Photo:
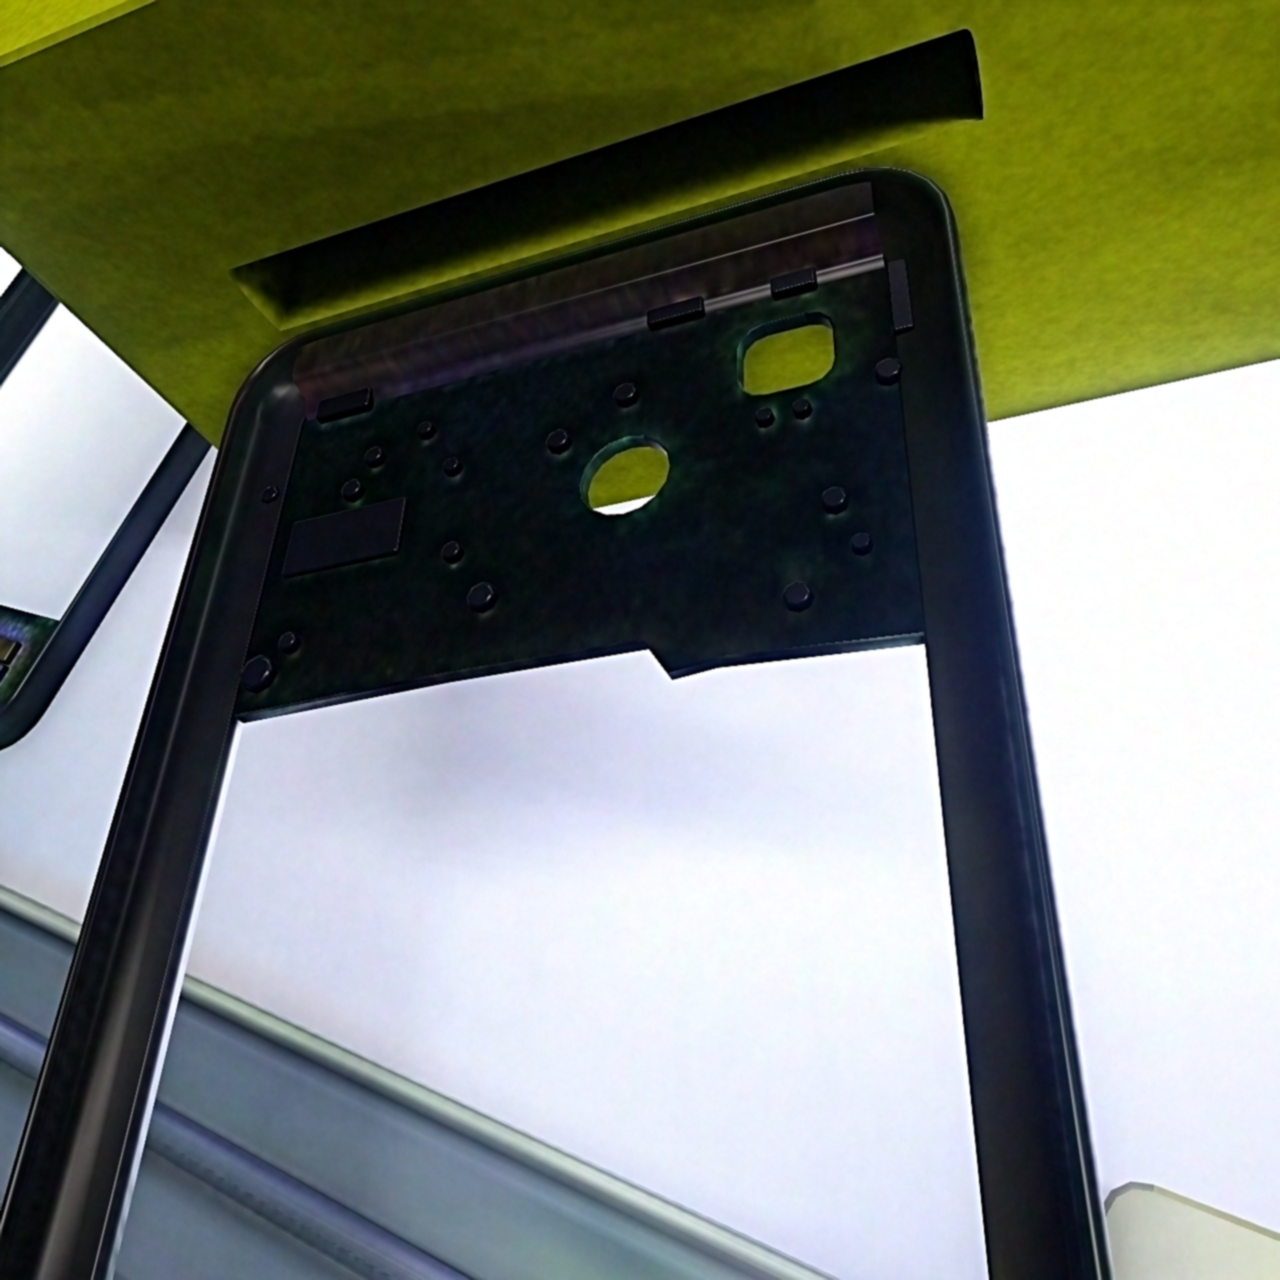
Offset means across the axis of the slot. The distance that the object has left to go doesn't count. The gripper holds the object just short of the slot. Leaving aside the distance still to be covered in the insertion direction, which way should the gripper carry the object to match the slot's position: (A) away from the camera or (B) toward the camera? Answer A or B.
B

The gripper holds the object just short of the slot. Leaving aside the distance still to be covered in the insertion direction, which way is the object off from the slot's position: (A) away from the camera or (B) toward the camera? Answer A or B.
A
